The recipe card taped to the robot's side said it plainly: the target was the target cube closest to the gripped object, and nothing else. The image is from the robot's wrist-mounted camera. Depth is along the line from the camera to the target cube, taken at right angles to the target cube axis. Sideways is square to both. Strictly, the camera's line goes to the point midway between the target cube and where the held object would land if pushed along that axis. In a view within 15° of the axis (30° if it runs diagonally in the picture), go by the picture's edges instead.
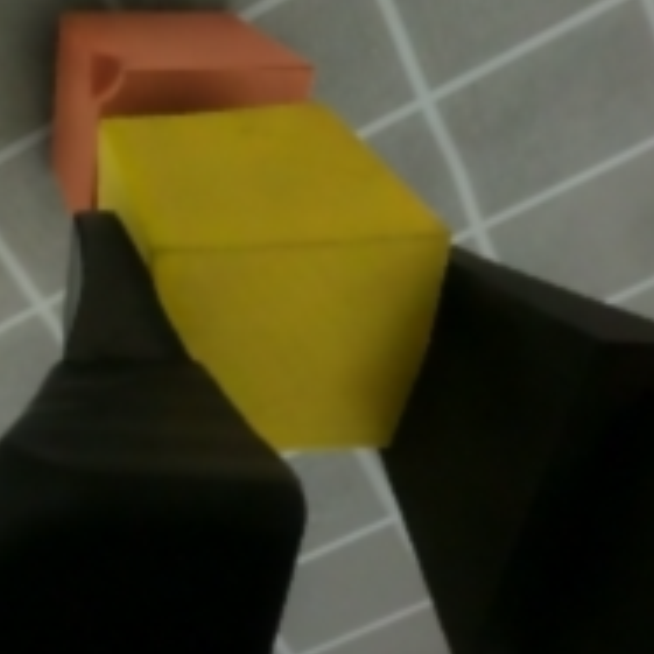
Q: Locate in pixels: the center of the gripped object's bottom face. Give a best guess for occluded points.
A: [202, 205]
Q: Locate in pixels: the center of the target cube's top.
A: [197, 165]
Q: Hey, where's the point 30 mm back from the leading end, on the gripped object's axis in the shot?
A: [267, 329]
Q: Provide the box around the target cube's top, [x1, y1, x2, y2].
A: [86, 65, 319, 257]
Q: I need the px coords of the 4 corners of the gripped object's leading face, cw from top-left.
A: [97, 112], [324, 101], [298, 291], [94, 298]
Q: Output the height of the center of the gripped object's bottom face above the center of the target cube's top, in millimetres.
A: 8.0 mm
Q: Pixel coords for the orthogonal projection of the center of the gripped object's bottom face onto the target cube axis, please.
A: [215, 188]
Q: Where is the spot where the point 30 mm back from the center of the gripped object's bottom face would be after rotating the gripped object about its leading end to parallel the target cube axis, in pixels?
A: [288, 324]
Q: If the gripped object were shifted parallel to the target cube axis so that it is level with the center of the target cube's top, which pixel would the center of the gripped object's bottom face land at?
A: [185, 182]
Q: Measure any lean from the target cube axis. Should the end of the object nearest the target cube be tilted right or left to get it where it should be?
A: left
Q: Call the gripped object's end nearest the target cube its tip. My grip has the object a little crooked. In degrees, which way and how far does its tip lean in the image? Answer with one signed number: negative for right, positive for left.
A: -5°
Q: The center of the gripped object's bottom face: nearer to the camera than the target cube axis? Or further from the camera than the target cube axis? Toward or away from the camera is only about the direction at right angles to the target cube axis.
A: Further
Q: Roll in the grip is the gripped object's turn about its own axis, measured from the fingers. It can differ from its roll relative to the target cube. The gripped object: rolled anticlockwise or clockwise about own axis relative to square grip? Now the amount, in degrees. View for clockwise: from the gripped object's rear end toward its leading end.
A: Anticlockwise, 6°
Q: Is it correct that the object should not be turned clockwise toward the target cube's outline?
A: No
